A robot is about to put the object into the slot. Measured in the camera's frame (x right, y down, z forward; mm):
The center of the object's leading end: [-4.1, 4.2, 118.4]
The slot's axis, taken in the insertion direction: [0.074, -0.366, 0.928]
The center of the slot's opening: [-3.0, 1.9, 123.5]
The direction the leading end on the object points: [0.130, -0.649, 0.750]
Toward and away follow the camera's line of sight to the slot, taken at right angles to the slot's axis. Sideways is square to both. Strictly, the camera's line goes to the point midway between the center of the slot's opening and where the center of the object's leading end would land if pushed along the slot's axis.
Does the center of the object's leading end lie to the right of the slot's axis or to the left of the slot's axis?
left
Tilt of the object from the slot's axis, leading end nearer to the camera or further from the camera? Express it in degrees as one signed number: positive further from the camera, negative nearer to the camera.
-20
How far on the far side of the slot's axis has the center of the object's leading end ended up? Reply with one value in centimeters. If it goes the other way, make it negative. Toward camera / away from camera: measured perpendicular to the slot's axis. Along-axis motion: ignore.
0.04
